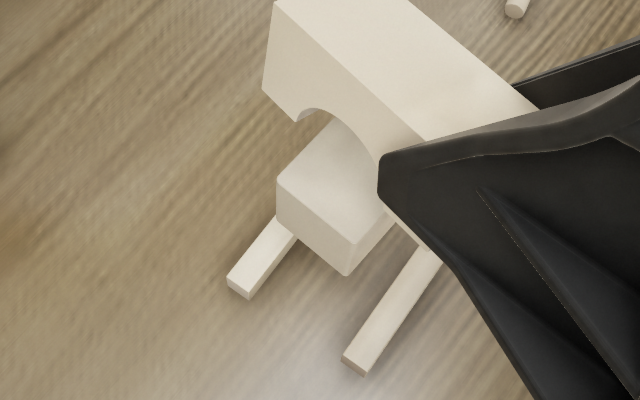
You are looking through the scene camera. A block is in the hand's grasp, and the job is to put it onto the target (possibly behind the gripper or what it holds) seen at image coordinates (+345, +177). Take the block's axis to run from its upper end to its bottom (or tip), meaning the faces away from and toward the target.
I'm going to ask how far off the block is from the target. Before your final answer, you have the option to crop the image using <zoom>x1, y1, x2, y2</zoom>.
<zoom>180, 0, 570, 390</zoom>
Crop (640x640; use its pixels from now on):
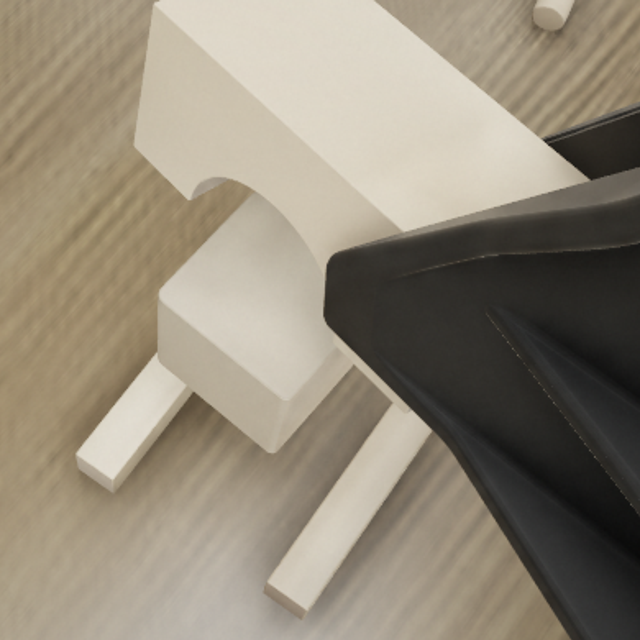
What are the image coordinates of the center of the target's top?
[271, 291]
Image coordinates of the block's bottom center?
[329, 232]
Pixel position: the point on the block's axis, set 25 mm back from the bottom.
[368, 116]
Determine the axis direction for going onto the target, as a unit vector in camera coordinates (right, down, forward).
[-0.06, 0.40, 0.91]
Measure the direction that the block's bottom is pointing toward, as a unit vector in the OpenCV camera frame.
[-0.16, 0.59, 0.79]
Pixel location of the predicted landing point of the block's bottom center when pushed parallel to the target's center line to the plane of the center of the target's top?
[309, 305]
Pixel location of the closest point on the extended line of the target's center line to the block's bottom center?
[286, 217]
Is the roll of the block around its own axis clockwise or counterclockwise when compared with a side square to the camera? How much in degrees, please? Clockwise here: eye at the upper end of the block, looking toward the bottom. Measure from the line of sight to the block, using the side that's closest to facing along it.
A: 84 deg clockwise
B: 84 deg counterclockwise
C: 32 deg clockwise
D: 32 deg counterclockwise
C
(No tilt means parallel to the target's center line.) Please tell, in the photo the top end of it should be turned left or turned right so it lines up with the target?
left
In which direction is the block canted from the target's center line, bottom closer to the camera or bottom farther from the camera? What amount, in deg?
closer, 14 deg
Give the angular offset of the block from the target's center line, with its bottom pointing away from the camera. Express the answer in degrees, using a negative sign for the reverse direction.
-14
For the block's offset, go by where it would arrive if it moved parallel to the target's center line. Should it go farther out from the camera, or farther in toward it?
Farther out from the camera, 1 mm.
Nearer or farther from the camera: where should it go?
farther
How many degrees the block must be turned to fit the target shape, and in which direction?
10° counterclockwise
